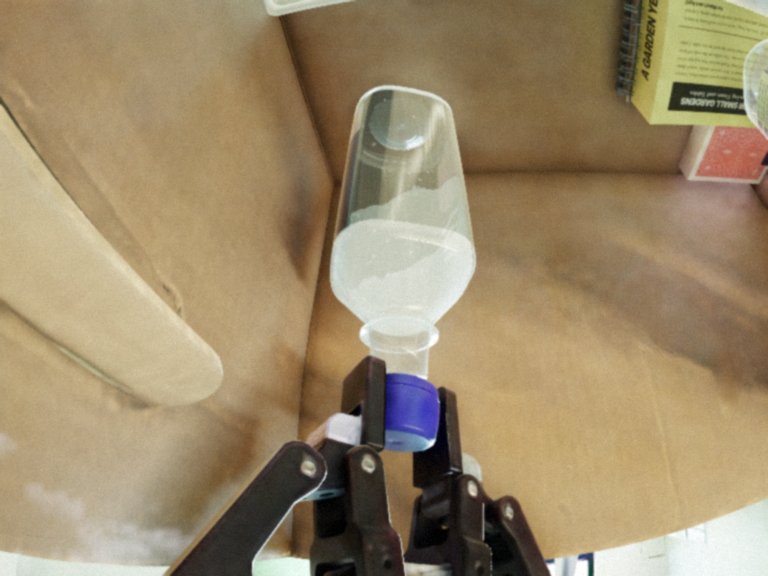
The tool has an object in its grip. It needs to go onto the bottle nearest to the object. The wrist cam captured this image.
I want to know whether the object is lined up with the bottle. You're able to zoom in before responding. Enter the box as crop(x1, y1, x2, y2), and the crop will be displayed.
crop(340, 350, 460, 470)
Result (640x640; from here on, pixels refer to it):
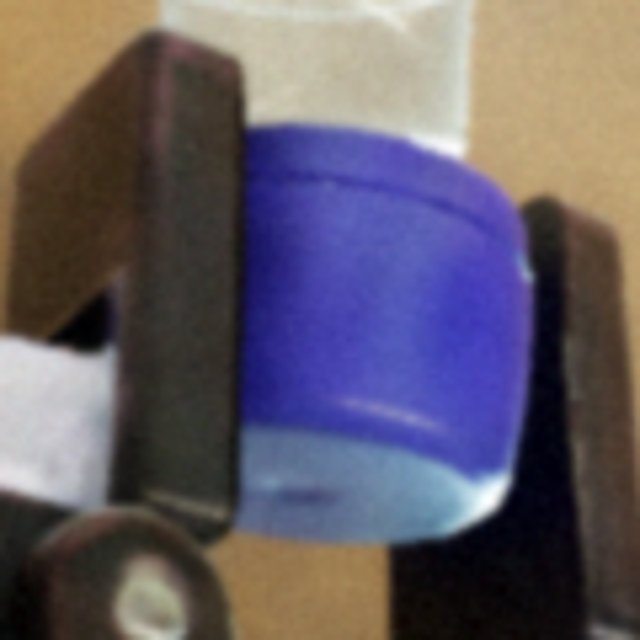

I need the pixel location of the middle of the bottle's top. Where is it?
(313, 149)

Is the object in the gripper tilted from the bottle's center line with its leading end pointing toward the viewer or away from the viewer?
Away

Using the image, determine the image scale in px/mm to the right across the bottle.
13.4

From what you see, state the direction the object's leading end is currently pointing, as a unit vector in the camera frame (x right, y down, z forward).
[0.14, -0.75, 0.65]

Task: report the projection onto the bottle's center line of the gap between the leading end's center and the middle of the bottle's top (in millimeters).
5.2

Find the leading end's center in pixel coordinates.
(332, 212)

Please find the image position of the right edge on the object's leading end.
(527, 231)

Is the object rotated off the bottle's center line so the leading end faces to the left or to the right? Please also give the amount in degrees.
6° right

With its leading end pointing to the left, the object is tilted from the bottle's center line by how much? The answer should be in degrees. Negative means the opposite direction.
-6

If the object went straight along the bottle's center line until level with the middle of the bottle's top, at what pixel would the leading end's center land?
(334, 145)

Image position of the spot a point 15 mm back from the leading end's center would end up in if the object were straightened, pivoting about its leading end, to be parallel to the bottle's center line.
(329, 409)
